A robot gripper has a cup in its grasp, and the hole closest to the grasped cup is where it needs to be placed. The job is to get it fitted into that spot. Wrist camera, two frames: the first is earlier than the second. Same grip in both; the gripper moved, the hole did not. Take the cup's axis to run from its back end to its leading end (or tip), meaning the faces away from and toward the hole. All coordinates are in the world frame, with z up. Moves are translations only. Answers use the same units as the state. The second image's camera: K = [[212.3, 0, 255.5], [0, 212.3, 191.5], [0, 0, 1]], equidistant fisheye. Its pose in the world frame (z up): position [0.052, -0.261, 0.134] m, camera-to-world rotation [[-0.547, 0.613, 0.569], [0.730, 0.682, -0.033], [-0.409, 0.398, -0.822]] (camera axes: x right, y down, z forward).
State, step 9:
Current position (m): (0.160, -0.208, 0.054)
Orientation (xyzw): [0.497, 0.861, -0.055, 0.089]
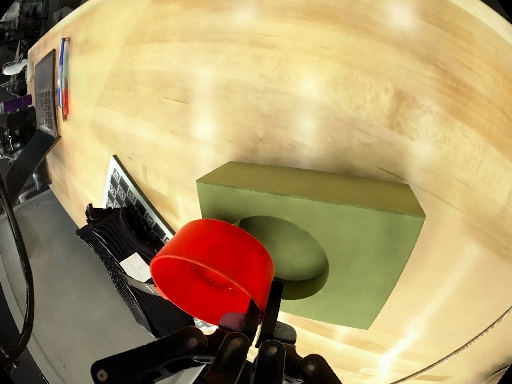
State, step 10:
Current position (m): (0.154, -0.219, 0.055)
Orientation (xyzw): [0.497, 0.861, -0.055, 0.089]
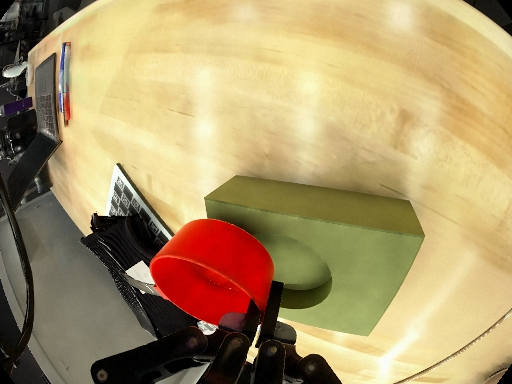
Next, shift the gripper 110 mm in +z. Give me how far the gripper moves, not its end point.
(0.000, 0.000, 0.110)
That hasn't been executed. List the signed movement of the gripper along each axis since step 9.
(-0.006, -0.011, 0.001)
